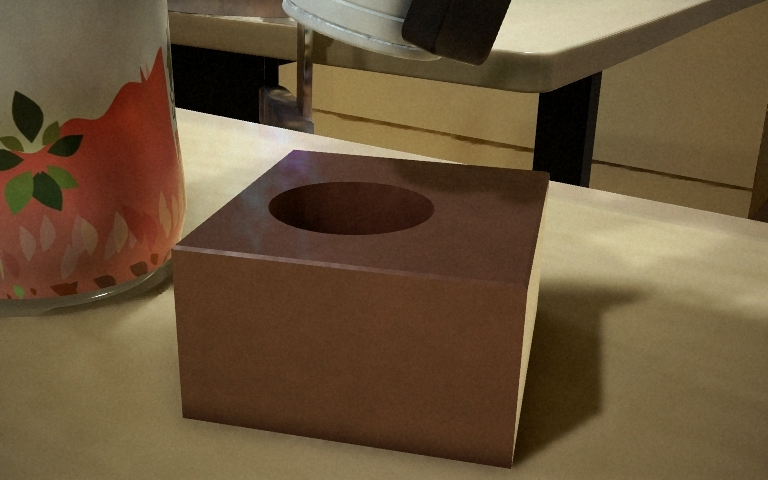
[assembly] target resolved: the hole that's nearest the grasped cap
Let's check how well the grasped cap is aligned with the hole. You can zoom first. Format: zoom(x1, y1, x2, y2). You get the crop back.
zoom(140, 0, 540, 400)
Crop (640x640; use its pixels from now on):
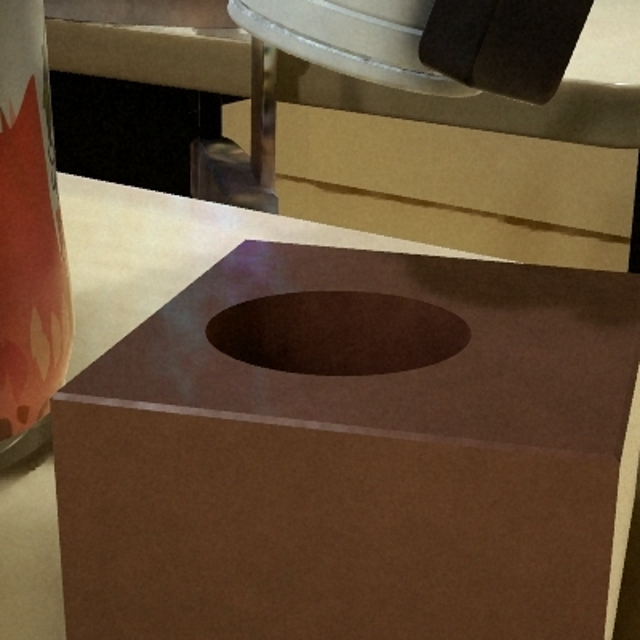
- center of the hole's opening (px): (338, 329)
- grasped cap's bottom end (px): (357, 50)
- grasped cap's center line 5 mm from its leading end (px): (369, 9)
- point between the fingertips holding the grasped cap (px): (356, 32)
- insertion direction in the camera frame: [-0.02, 0.93, 0.36]
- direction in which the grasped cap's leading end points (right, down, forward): [-0.29, 0.87, 0.40]
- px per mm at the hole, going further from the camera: 2.7
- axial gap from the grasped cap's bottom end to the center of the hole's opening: 33.0 mm
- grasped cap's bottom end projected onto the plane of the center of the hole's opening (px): (353, 315)
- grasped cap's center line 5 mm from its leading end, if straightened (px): (357, 7)
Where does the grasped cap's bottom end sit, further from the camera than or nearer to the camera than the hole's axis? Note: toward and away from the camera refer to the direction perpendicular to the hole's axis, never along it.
further
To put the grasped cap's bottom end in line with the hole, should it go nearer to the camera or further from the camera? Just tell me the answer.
nearer
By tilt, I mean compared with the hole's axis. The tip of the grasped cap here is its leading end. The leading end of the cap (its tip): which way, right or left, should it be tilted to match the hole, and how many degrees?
Right, 15.3°
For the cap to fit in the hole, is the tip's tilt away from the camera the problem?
Yes
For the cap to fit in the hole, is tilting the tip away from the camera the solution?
No
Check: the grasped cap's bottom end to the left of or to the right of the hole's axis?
right
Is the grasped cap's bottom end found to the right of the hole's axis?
yes
